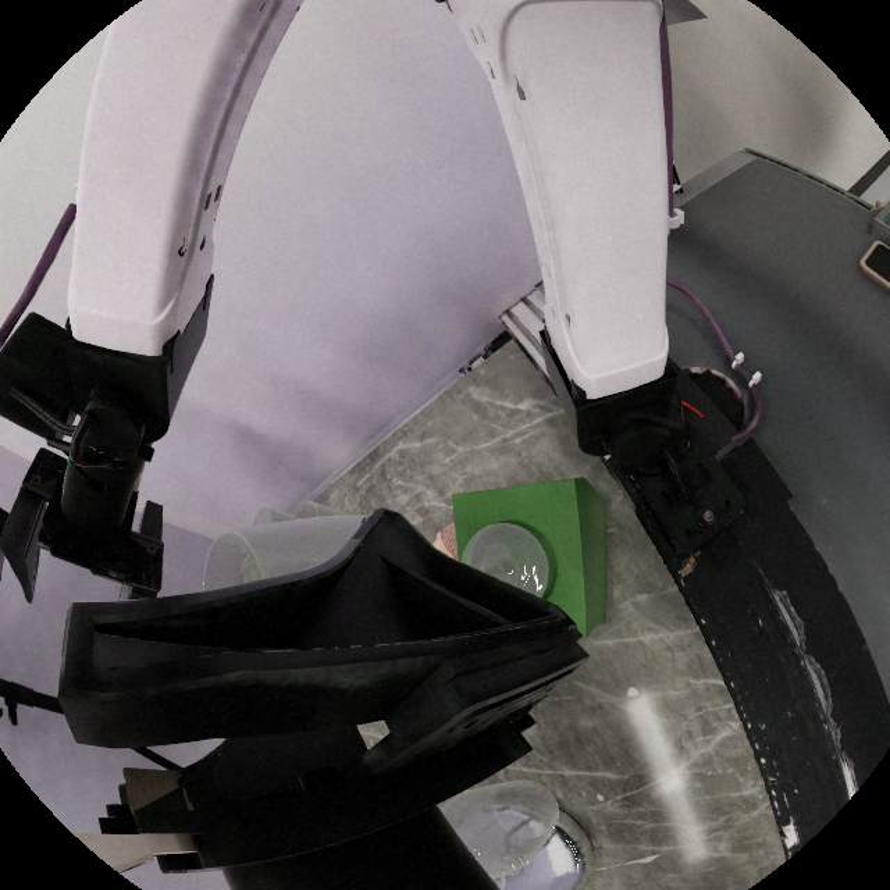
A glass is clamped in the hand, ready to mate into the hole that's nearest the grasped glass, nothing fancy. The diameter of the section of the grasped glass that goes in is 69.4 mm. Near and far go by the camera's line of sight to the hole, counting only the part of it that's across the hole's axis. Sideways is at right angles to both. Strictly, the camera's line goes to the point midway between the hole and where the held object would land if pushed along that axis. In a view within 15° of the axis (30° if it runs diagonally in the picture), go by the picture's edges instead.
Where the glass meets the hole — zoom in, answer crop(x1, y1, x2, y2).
crop(430, 450, 610, 630)
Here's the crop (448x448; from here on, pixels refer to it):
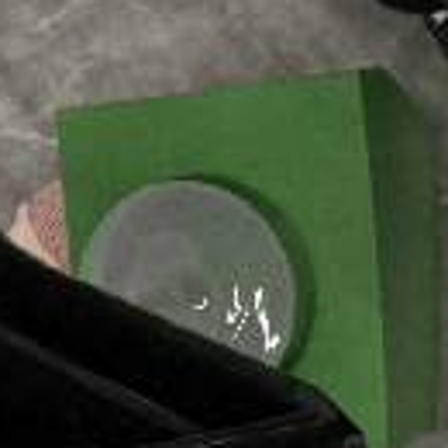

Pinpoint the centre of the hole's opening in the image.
(203, 292)

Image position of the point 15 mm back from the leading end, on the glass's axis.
(161, 305)

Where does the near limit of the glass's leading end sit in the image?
(286, 251)

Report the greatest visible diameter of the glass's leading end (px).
231 px

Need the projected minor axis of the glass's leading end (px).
210 px

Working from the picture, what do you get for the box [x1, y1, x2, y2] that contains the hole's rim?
[104, 174, 315, 405]

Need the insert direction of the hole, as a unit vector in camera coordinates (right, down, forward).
[0.60, 0.08, 0.80]

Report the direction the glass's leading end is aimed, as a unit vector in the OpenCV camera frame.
[0.56, 0.17, 0.81]

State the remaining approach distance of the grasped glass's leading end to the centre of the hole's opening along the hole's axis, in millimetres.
12 mm

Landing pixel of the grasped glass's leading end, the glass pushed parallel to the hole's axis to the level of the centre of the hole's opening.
(202, 290)

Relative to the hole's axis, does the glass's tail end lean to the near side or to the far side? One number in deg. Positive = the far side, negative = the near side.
-4.7

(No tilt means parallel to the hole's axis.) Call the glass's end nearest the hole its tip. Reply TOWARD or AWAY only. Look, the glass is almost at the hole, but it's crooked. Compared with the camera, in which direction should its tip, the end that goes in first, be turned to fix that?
TOWARD
